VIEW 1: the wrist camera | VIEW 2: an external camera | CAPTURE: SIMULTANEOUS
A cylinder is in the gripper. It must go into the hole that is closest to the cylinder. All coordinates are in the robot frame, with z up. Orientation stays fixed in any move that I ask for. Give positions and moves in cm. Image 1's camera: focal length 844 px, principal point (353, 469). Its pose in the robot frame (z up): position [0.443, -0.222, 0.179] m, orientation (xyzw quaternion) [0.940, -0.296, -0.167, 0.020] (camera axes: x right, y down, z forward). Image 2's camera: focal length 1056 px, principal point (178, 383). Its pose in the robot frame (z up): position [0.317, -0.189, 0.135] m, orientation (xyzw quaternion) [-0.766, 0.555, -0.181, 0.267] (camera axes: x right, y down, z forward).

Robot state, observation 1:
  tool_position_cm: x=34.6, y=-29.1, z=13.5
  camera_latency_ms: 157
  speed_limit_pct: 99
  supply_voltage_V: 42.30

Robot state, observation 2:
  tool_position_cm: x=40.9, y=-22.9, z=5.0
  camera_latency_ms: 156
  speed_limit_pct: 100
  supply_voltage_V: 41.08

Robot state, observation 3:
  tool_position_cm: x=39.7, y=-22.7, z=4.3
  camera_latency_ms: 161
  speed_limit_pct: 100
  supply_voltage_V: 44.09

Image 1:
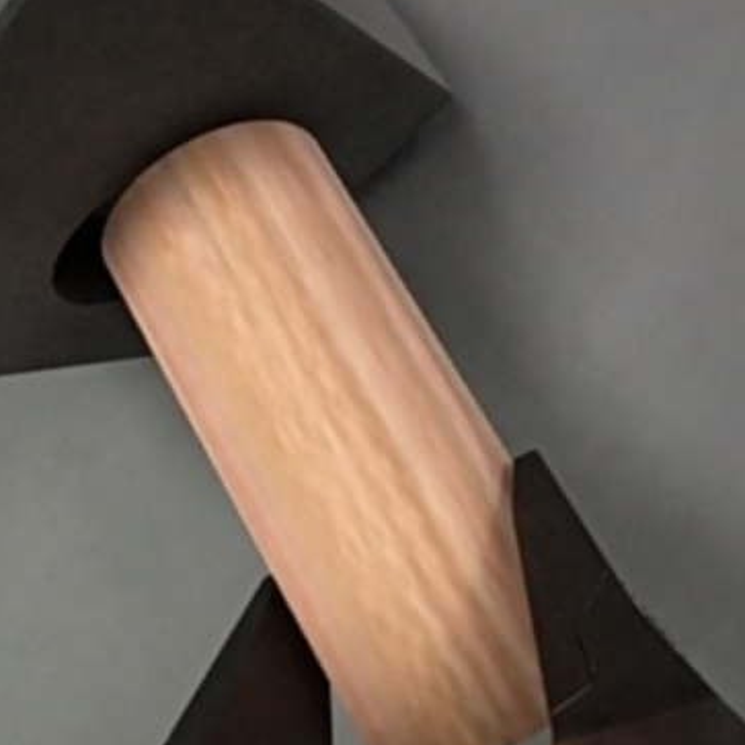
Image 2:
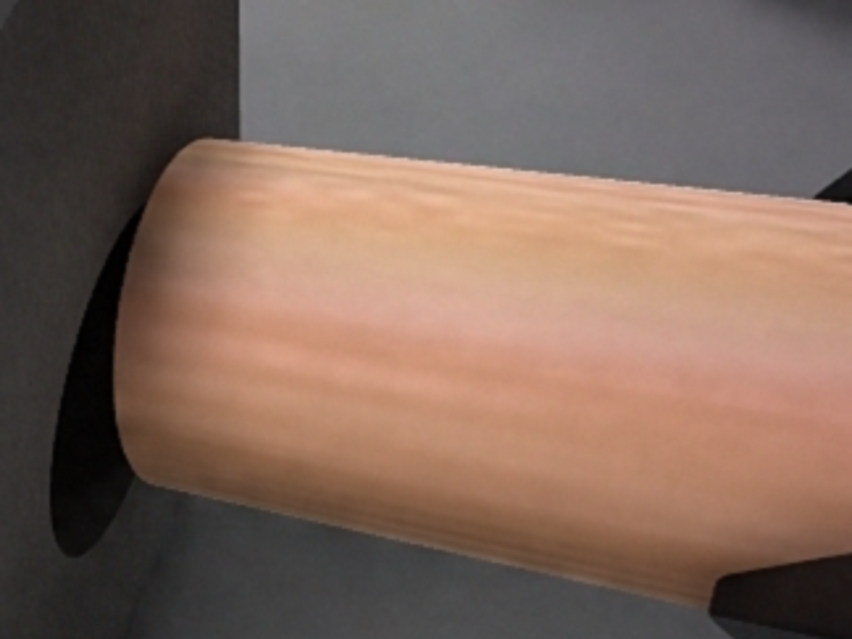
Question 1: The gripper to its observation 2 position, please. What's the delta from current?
x=1.2, y=-0.2, z=0.7
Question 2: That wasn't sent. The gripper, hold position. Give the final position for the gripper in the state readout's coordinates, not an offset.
x=39.7, y=-22.7, z=4.3
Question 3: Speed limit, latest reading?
100%
